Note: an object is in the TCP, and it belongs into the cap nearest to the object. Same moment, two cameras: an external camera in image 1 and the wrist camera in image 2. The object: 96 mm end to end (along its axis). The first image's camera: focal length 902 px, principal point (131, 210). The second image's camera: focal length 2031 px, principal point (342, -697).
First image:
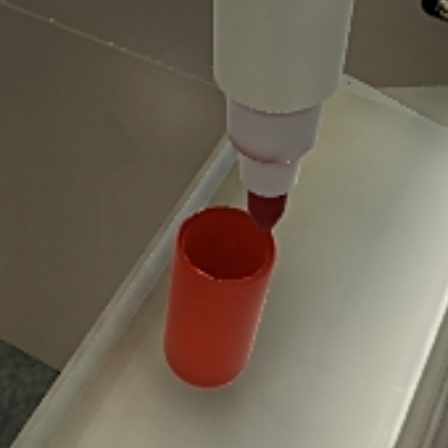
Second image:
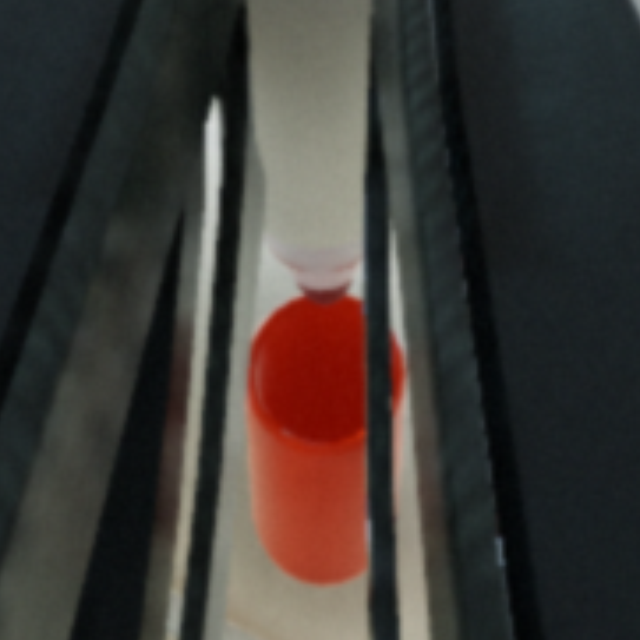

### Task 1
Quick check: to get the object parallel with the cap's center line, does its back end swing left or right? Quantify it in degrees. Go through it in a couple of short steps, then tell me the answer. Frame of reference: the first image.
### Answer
Lower end at (264, 226)
20 mm back along its center line: (276, 73)
If it were straight, that would be at (295, 74)
The difference has a component of 18.2 px left
At about 11.92 px/mm, that's 18.2 / 11.92 = 1.5 mm
Its back end leans asin(1.5 / 20) = 4° that way, so its lower end points right
=> 4° right
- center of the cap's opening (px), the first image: (226, 243)
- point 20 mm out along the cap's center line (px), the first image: (248, 99)
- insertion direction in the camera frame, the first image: [-0.02, 0.66, 0.75]
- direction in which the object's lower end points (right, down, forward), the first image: [0.06, 0.66, 0.75]
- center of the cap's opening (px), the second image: (324, 369)
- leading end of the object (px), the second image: (325, 292)
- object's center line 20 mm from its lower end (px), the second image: (319, 159)
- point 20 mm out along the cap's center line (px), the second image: (320, 217)
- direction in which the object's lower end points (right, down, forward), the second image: [0.01, 0.73, 0.69]
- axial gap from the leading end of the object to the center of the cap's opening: 3.0 mm
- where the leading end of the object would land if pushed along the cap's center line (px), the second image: (325, 314)
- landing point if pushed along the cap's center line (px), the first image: (260, 245)
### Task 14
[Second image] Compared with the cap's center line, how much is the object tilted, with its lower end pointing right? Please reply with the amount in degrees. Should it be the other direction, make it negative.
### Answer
0
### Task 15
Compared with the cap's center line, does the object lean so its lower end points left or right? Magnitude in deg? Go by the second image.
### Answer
0°
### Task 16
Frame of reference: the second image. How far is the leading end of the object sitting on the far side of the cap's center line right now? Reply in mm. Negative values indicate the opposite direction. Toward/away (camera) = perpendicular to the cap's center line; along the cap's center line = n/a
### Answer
+3.6
